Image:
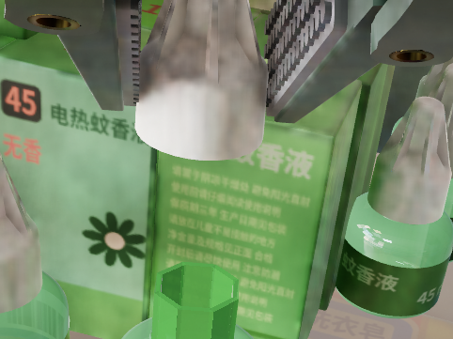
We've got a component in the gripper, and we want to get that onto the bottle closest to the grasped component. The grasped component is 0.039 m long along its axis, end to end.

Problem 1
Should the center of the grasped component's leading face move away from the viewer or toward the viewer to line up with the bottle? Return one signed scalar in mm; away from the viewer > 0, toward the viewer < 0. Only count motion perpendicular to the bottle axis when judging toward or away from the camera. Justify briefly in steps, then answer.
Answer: Leading end at (200, 131), bottle at (197, 285)
Gap along the axis ≈ 42.4 mm
Pushed straight on, it lands at (186, 290)
Its miss has a component of 5.7 px toward the viewer
Scale that way ≈ 2.4 px/mm
Offset = 5.7 / 2.4 = 2.4 mm
Answer: 2.4
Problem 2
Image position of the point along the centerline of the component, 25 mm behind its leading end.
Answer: (207, 17)
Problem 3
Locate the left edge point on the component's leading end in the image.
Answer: (135, 124)
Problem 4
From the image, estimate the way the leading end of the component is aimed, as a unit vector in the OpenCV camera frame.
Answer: [-0.17, 0.81, 0.56]
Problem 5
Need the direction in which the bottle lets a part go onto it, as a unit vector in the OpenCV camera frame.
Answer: [-0.18, 0.82, 0.54]
